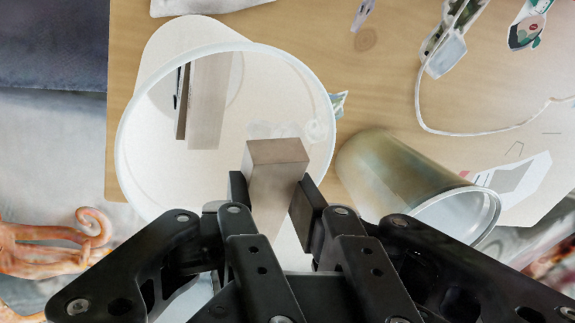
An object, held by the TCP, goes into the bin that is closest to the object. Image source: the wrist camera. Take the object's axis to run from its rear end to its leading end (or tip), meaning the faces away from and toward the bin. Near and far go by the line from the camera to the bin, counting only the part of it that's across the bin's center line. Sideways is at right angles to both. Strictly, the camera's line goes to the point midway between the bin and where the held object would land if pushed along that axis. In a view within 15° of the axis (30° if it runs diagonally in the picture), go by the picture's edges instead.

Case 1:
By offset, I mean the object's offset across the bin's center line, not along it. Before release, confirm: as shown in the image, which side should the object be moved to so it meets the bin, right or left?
Left
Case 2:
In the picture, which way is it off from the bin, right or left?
right
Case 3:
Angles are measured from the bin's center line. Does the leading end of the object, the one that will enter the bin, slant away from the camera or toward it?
toward
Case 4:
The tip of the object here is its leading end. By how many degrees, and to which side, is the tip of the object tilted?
5.7° to the right
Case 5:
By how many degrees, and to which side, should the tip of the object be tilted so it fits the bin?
5.7° to the left
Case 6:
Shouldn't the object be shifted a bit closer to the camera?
Yes
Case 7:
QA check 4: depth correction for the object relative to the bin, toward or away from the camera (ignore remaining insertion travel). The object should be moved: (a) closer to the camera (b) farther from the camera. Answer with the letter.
a
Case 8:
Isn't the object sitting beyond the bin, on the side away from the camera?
Yes
